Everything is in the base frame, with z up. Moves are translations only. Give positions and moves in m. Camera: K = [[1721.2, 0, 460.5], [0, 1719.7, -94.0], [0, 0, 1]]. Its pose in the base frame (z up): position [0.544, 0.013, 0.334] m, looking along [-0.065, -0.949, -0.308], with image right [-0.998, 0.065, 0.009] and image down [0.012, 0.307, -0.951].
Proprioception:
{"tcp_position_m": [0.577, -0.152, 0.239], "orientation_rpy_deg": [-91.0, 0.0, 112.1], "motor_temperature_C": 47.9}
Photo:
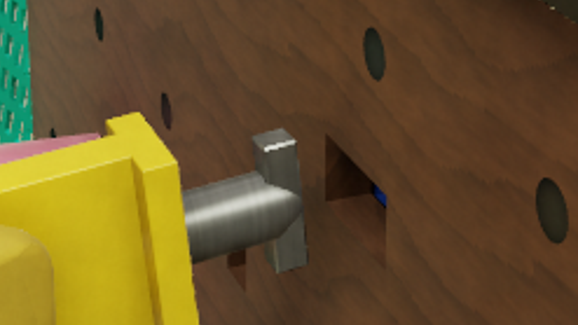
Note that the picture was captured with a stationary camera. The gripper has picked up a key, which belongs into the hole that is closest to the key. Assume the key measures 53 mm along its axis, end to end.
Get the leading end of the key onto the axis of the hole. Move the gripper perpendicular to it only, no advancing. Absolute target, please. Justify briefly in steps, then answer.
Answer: Now at [0.577, -0.152, 0.239]
Move by [0.000, -0.001, -0.002]
x: 0.577 + 0.000 = 0.577
y: -0.152 - 0.001 = -0.153
z: 0.239 - 0.002 = 0.237
So: [0.577, -0.153, 0.237]
